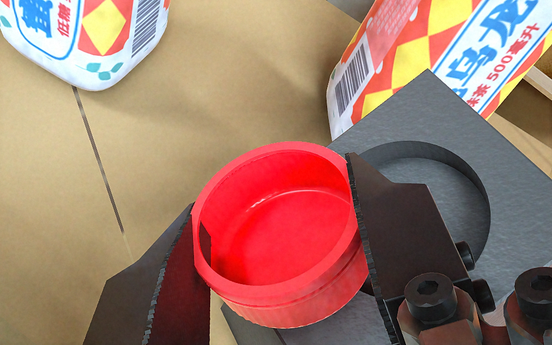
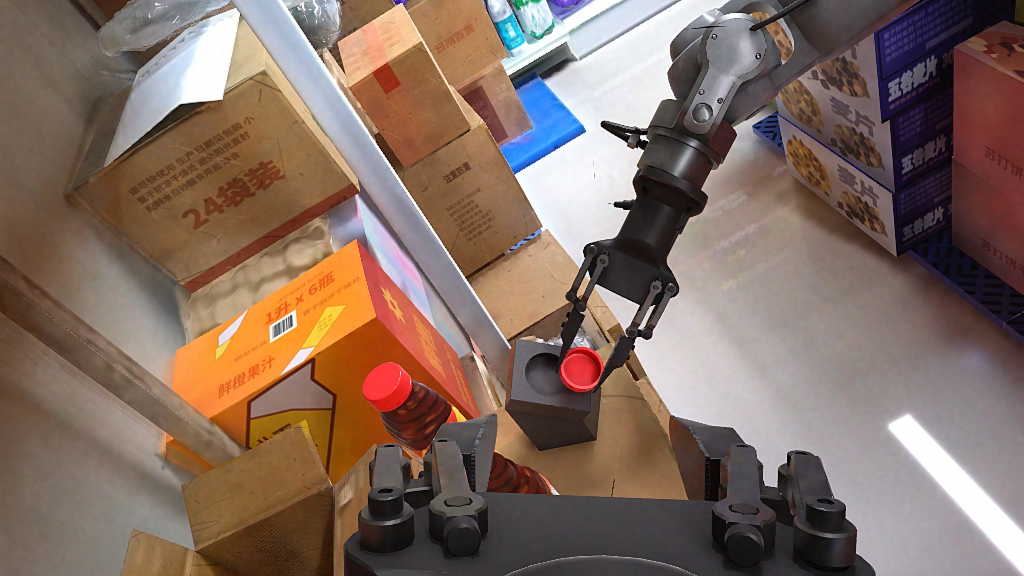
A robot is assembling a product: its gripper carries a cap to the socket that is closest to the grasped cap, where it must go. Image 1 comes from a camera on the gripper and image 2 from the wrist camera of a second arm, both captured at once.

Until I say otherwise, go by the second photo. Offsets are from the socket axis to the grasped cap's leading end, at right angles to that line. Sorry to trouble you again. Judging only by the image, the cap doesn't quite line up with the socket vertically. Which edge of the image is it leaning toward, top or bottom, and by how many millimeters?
Bottom, 3.4 mm
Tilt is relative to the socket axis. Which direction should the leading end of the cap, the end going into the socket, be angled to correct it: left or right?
left
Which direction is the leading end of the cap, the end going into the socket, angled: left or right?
right
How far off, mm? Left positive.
-26.4 mm
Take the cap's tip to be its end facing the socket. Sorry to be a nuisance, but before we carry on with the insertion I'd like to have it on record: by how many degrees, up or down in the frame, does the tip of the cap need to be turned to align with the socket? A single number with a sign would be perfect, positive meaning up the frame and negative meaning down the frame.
-9°
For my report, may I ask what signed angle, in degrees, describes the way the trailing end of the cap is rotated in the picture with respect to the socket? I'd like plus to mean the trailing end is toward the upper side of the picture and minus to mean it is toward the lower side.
-9°
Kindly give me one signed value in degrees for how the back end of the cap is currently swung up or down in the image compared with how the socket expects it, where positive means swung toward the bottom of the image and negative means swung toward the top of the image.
+9°
